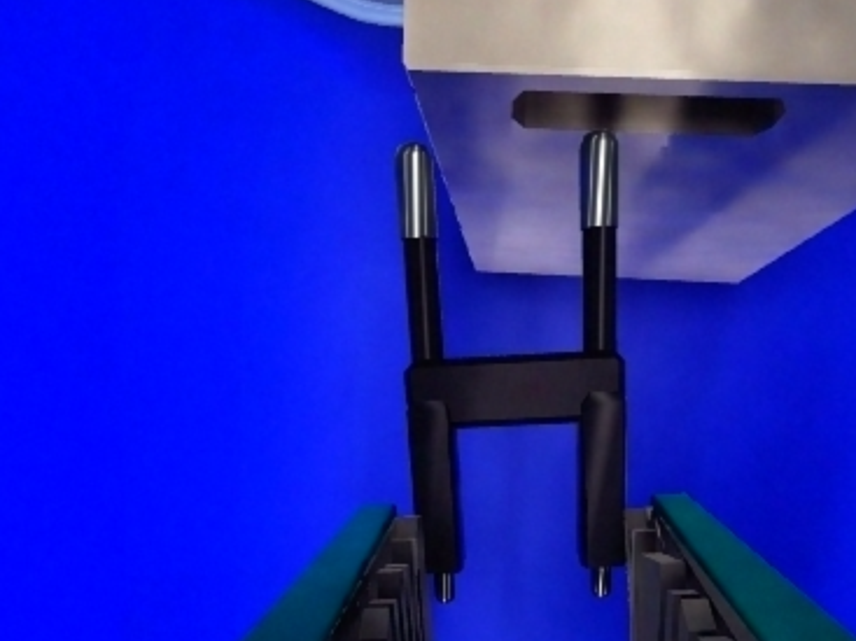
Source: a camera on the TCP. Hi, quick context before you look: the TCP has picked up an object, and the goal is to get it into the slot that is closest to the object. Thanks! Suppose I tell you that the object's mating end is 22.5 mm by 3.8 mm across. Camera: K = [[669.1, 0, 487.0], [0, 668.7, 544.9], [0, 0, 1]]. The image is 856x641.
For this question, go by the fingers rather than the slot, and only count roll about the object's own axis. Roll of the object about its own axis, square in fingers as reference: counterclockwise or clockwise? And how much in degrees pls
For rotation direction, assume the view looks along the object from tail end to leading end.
Counterclockwise, 1°
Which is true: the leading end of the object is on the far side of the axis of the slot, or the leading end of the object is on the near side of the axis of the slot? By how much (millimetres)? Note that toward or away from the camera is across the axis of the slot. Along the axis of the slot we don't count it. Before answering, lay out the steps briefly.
Leading end at (504, 136), slot at (644, 114)
Gap along the axis ≈ 4.0 mm
Pushed straight in, it lands at (507, 92)
Its miss has a component of 20.4 px to the near side
Scale that way ≈ 4.52 px/mm
Offset = 20.4 / 4.52 = 4.5 mm
Answer: Near side, 4.5 mm
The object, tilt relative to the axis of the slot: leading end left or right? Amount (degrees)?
Left, 6°
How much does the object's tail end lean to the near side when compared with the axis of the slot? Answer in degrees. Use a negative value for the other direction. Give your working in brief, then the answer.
If it were straight, the object would be seen about 70° from end-on
It's seen about 75° from end-on
Its tail end leans 75 - 70 = 5° to the far side, so its leading end points to the near side
Answer: -5
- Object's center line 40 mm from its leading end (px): (519, 523)
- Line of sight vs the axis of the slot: 68°
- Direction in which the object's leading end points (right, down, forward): [-0.05, -0.96, -0.27]
